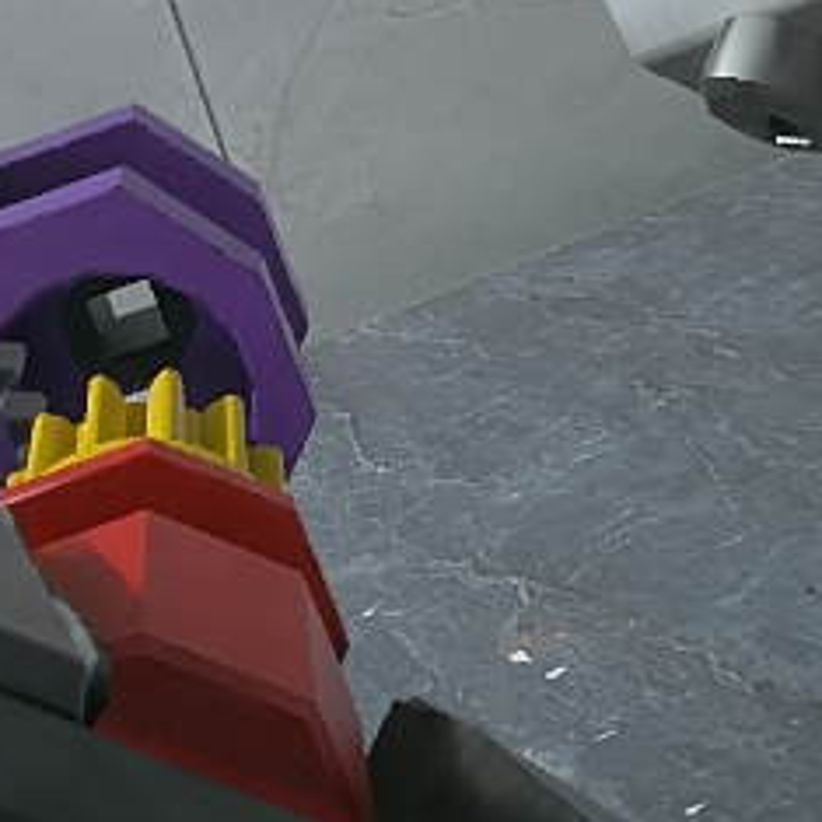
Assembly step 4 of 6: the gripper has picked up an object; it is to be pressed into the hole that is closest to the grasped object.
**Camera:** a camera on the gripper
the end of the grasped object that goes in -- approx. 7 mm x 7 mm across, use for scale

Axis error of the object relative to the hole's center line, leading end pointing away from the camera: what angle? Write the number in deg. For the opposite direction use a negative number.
-1

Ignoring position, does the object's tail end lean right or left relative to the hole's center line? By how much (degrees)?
Right, 1°

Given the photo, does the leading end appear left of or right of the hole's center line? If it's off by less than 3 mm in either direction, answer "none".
Right

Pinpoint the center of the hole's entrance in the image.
[127, 320]

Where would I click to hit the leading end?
[151, 409]

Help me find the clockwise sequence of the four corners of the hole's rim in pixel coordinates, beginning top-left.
[84, 300], [147, 279], [170, 339], [107, 360]

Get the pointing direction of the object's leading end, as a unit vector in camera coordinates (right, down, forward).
[-0.02, -0.24, 0.97]

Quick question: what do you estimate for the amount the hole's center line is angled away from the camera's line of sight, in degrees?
19°

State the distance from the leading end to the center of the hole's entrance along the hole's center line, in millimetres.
22.5 mm

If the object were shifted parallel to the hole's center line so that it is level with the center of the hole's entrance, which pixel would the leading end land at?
[158, 336]
